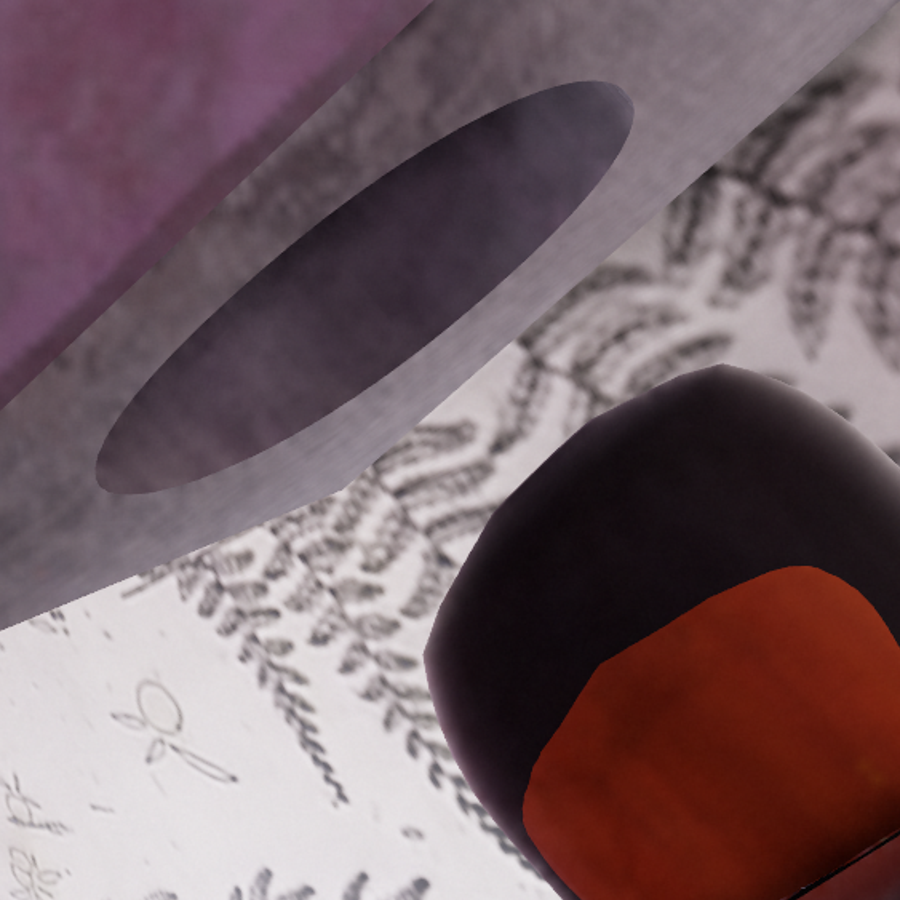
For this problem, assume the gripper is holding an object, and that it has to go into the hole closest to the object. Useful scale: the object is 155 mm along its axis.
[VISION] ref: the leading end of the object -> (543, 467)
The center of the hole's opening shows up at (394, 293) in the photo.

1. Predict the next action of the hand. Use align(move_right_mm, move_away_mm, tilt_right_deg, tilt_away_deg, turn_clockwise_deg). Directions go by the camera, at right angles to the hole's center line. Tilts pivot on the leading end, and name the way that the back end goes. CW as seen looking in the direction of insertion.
align(-0.2, -1.7, -5, -1, 0)

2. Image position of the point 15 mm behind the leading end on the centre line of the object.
(784, 714)

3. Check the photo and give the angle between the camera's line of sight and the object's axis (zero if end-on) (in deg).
87°

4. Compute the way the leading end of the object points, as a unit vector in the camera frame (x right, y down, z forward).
[-0.70, -0.71, 0.01]

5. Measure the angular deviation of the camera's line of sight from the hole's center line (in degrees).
76°

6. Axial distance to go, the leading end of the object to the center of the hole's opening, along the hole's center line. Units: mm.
9.6 mm

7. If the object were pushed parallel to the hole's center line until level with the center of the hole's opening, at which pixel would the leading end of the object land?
(403, 298)
